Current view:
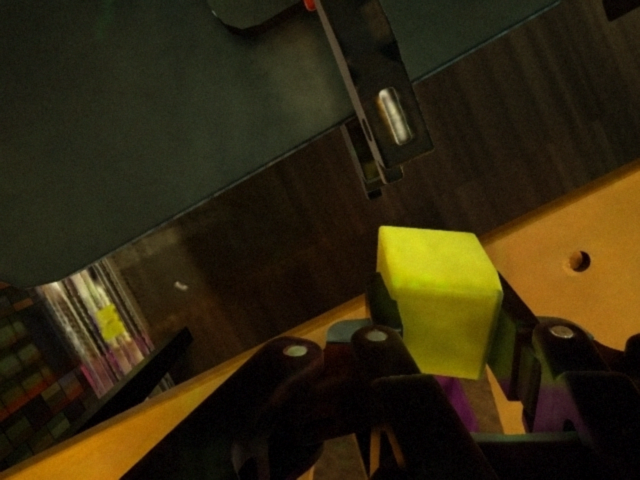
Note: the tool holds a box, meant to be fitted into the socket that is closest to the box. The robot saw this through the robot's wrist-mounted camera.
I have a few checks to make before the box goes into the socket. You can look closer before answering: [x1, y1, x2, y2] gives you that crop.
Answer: [240, 110, 610, 480]
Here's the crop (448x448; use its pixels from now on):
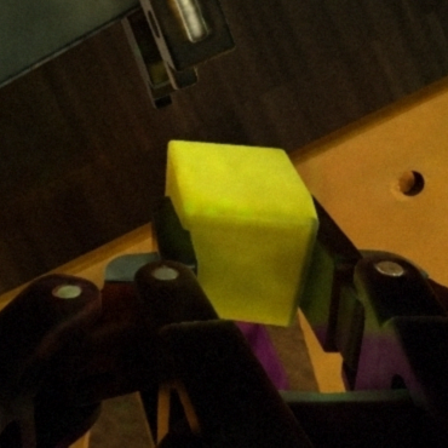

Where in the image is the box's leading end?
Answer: (223, 280)

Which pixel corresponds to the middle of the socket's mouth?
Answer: (216, 357)

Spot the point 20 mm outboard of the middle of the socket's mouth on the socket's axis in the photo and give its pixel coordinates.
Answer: (221, 301)

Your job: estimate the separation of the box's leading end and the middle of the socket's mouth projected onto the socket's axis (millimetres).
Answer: 25 mm

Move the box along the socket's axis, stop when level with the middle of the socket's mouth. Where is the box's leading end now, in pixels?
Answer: (217, 353)

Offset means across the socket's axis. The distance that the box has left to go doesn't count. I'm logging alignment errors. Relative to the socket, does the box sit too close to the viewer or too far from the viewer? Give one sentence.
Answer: It sits too far from the viewer.

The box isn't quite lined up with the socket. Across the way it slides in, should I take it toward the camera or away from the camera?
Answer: toward

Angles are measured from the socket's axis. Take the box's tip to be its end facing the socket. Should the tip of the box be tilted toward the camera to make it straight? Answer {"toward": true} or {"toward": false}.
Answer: {"toward": true}

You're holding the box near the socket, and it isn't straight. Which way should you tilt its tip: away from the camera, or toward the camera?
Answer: toward

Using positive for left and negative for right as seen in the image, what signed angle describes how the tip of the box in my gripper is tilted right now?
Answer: 3°

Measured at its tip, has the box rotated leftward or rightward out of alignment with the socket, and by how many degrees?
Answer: Leftward, 3°

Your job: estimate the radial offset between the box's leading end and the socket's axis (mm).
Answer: 2 mm
